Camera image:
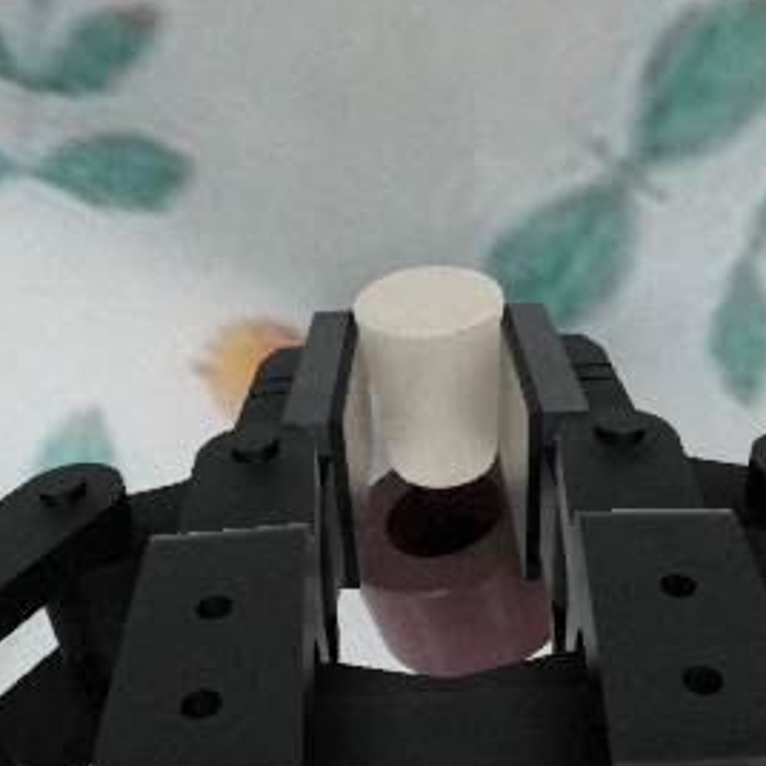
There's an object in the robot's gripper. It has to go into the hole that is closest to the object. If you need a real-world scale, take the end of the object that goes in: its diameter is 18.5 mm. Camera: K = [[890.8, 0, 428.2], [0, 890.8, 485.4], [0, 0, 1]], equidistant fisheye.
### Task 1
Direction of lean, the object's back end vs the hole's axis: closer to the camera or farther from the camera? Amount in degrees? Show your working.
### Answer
If it were straight, the object would be seen about 55° from end-on
It's seen about 52° from end-on
Its back end leans 55 - 52 = 3° closer to the camera, so its leading end points farther from the camera
So: Closer, 3 deg
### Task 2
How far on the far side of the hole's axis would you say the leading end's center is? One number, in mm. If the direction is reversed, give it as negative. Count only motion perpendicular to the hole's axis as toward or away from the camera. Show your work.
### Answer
Leading end at x=443, y=455, hole at x=444, y=512
Gap along the axis ≈ 10.0 mm
Pushed straight in, it lands at x=460, y=504
Its miss has a component of 2.3 px farther from the camera
Scale that way ≈ 3.96 px/mm
Offset = 2.3 / 3.96 = 0.6 mm
So: 0.6
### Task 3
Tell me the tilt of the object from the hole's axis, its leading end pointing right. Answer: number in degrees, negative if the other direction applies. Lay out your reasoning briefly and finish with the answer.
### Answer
Leading end at x=443, y=455
20 mm back along its center line: x=432, y=340
If it were straight, that would be at x=404, y=343
The difference has a component of 26.8 px right
At about 7.26 px/mm, that's 26.8 / 7.26 = 3.7 mm
Its back end leans asin(3.7 / 20) = 11° that way, so its leading end points left
So: -11
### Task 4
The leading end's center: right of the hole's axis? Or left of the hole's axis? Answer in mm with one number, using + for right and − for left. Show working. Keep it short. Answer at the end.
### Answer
Leading end at x=443, y=455, hole at x=444, y=512
Gap along the axis ≈ 10.0 mm
Pushed straight in, it lands at x=460, y=504
Its miss has a component of 18.0 px right
Scale that way ≈ 6.38 px/mm
Offset = 18.0 / 6.38 = 2.8 mm
So: 2.8
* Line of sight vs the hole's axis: 52 deg
